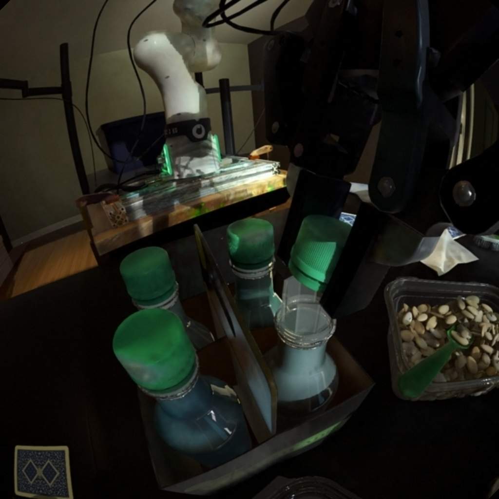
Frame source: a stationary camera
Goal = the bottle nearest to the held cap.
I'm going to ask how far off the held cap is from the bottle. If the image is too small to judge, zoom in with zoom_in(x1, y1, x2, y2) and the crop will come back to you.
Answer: zoom_in(250, 190, 380, 320)
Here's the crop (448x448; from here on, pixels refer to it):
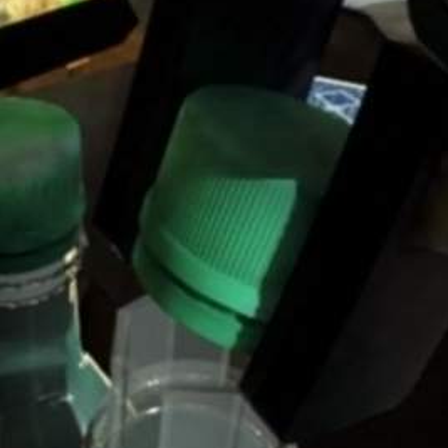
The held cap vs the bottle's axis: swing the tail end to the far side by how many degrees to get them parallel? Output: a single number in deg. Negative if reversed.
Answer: -6
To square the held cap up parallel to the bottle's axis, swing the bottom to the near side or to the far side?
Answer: far side
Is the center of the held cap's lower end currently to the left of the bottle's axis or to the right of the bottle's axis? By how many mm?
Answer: right, 3.2 mm
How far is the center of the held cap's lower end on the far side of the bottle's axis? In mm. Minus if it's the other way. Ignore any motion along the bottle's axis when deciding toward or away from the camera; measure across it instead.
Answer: 5.0
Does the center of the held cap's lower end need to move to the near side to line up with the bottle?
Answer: yes
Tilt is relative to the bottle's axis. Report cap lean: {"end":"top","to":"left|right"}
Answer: {"end":"top","to":"right"}
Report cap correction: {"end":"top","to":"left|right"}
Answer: {"end":"top","to":"left"}
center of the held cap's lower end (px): (239, 287)
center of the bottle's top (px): (204, 338)
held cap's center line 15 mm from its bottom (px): (290, 167)
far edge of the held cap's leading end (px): (240, 235)
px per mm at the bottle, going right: 9.2
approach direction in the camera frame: [0.07, 0.85, 0.52]
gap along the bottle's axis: 3.5 mm
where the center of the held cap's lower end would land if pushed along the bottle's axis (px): (236, 312)
